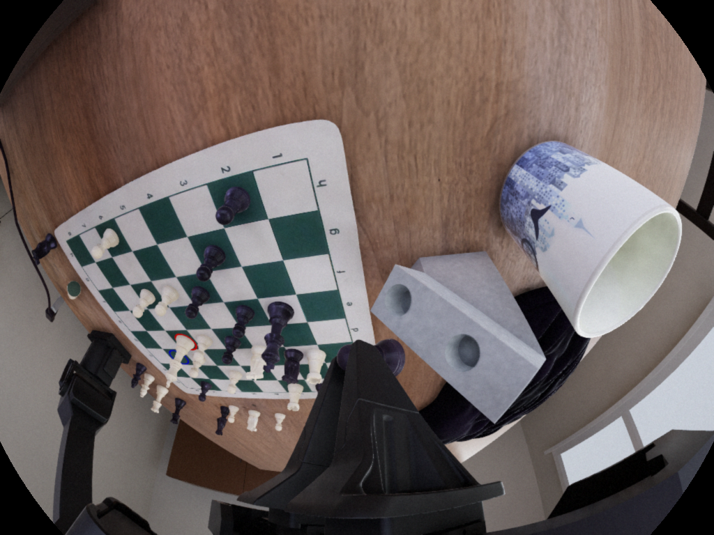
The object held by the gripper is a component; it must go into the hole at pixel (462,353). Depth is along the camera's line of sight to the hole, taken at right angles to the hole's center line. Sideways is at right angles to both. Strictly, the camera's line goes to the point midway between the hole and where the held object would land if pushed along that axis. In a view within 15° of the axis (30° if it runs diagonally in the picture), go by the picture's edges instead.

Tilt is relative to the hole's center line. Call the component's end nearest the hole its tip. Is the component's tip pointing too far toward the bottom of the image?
Yes
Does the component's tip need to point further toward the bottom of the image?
No
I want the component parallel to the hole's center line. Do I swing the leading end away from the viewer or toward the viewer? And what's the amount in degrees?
Away, 3 degrees
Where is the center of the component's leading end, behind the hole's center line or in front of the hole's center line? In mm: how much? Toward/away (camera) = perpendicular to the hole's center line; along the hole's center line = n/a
Behind, 25 mm
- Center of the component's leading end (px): (389, 358)
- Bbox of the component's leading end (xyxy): [375, 338, 405, 378]
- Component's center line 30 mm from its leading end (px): (342, 357)
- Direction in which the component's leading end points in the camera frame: [0.74, 0.24, 0.63]
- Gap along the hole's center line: 33 mm
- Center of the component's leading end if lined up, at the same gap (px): (434, 359)
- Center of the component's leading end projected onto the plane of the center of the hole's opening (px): (423, 353)
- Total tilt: 6 degrees
